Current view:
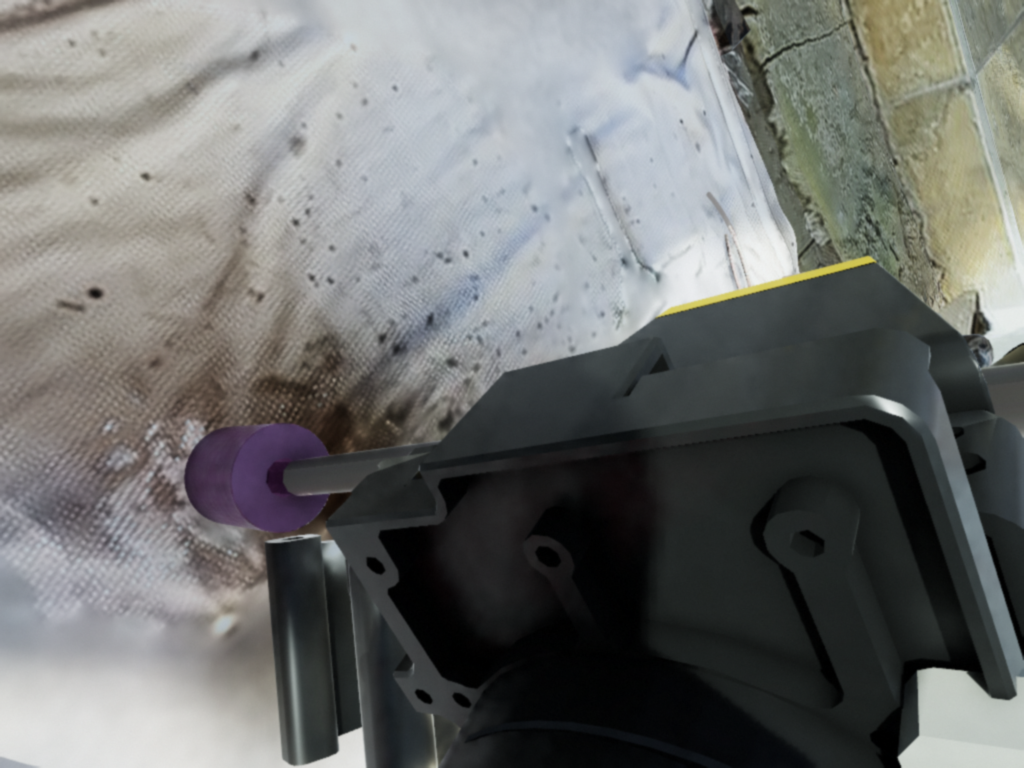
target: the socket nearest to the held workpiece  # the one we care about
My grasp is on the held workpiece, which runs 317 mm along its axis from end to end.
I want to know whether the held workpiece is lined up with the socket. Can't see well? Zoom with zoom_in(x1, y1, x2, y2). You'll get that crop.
zoom_in(220, 390, 350, 520)
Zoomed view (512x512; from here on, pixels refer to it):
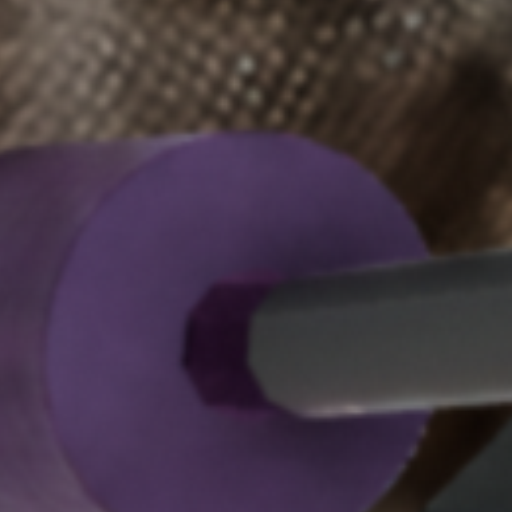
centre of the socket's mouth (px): [254, 344]
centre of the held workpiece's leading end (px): [299, 345]
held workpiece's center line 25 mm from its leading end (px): [478, 329]
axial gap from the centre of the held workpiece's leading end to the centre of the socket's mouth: 2 mm
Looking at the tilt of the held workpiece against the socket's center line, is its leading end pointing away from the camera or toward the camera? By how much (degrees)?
toward, 6°
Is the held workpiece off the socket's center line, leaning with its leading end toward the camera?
yes
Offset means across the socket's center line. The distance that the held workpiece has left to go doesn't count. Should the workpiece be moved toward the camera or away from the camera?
toward the camera
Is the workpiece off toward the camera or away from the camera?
away from the camera
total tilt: 8°
